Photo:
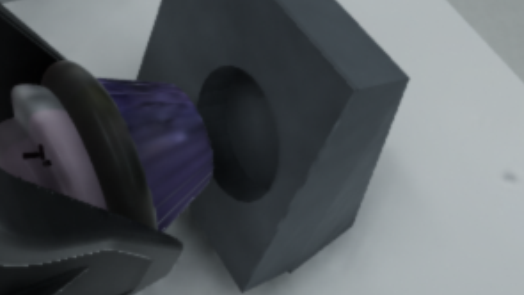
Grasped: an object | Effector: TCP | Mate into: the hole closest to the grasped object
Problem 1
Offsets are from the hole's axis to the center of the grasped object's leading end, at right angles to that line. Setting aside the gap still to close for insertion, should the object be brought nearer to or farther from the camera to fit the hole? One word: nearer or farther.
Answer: farther
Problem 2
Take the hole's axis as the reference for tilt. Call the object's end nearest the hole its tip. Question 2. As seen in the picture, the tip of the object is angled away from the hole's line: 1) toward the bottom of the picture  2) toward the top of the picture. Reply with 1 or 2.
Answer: 2
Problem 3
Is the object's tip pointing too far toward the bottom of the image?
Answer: No
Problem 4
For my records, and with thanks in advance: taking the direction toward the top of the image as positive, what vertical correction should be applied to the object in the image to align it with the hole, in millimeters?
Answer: -3.4 mm
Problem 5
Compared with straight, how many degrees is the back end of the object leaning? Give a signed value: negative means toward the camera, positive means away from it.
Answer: +11°
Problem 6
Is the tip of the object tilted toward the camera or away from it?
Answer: toward
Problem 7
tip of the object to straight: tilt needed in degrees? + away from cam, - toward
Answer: +11°
